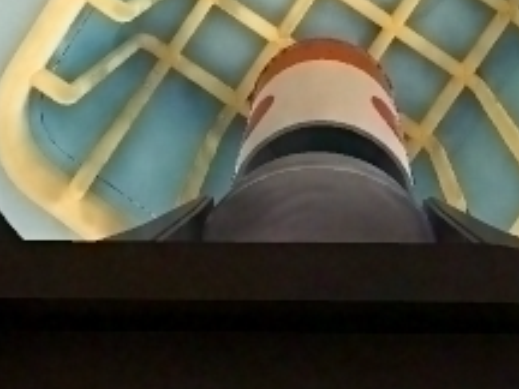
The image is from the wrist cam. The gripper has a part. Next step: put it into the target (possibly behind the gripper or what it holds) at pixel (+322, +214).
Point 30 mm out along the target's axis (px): (320, 310)
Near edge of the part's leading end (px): (320, 150)
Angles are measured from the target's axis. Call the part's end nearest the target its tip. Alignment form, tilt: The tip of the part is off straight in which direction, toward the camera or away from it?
The tip is off straight by 12° toward the camera.
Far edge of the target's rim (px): (320, 303)
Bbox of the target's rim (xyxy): [232, 124, 413, 303]
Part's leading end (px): (317, 240)
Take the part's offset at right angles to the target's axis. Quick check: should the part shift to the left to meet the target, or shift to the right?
It should shift to the right.
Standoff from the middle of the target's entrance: 23.1 mm
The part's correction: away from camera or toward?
Away from the camera.
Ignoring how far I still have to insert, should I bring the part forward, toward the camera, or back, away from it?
I should bring it back.
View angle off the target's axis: 31°
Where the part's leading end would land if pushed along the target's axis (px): (319, 176)
